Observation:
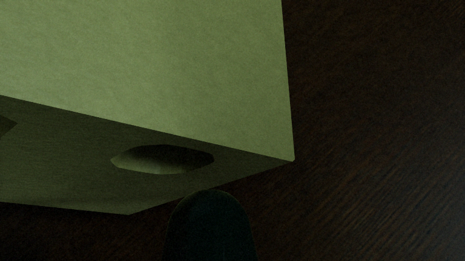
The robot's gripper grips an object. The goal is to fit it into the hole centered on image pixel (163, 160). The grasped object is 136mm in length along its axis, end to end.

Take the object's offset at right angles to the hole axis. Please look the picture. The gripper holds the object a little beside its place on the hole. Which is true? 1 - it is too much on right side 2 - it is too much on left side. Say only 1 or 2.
1
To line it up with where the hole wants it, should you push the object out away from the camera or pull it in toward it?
Push out
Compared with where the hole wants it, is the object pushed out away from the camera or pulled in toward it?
Pulled in
